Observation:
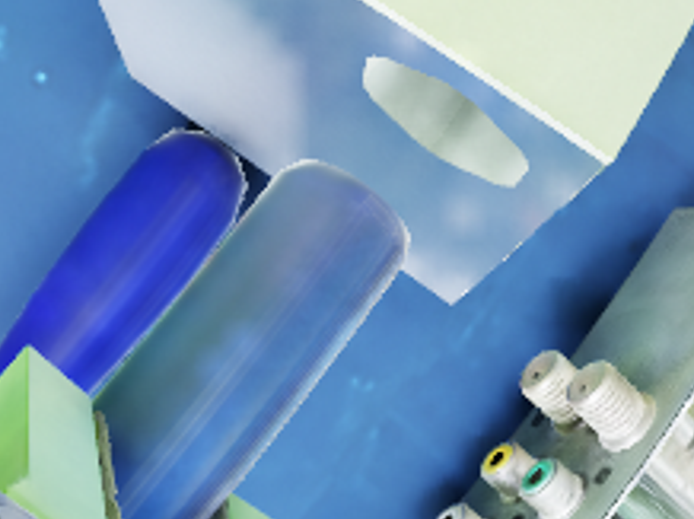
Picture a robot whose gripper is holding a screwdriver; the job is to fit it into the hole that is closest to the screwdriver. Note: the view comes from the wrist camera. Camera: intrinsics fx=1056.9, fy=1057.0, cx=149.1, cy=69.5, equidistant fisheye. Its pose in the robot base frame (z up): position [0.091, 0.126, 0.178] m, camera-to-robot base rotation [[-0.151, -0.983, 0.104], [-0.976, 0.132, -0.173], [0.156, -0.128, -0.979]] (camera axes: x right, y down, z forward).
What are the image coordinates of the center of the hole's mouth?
(442, 123)
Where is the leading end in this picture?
(357, 199)
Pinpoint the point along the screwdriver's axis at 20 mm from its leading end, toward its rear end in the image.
(234, 359)
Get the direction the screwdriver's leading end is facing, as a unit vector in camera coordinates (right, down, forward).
[0.63, -0.71, 0.33]
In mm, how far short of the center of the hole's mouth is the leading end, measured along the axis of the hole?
9.9 mm
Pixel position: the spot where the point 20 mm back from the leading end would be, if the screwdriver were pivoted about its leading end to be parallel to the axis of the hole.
(233, 362)
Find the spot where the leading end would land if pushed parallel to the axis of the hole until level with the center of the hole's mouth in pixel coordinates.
(413, 121)
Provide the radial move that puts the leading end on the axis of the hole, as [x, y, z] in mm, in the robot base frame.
[-0.8, -0.7, 5.3]
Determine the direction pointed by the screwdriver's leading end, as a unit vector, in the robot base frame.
[0.63, -0.76, -0.13]
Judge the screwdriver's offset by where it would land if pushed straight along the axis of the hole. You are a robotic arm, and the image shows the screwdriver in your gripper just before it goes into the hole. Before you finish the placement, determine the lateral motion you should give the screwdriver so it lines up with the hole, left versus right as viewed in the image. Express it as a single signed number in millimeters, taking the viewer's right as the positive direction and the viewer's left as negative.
+2.5 mm
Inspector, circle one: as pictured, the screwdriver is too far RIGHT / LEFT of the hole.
Left
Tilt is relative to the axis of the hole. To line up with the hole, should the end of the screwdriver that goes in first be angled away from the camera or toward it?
toward
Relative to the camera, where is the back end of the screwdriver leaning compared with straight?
Toward the camera
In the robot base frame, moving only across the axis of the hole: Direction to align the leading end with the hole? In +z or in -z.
+z
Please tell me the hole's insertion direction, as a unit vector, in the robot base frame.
[0.67, -0.74, 0.00]
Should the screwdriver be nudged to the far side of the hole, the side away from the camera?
No
